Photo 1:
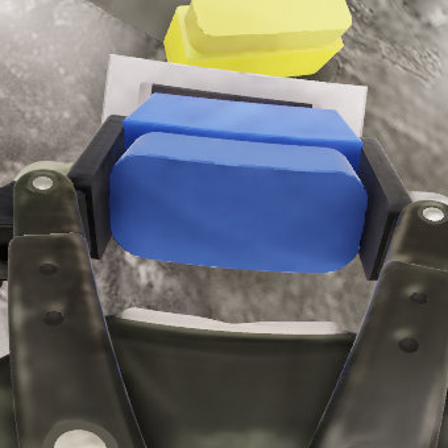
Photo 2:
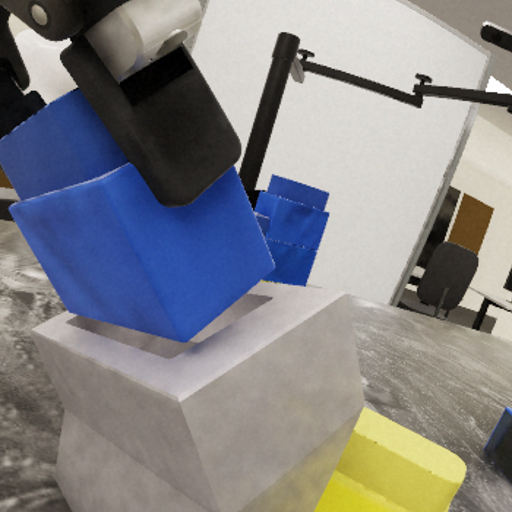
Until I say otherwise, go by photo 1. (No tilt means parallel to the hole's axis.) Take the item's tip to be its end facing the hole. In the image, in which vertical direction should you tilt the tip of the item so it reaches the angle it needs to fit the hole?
Down

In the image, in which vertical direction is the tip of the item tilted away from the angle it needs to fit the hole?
Up

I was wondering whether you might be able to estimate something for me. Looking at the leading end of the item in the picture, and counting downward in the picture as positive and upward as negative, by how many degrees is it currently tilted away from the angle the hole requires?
-9.0°

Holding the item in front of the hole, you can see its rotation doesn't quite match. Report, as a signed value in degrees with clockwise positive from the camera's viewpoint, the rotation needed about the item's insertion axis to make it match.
+1.6 degrees

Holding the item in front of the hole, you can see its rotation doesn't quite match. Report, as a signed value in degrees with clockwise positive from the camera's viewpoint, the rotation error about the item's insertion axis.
-1.6 degrees

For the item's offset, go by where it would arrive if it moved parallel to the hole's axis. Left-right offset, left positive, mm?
-6.1 mm

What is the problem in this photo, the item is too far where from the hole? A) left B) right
B

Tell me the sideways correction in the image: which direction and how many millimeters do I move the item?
Left, 6.1 mm

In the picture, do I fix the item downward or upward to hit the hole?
Fix it upward in the picture.
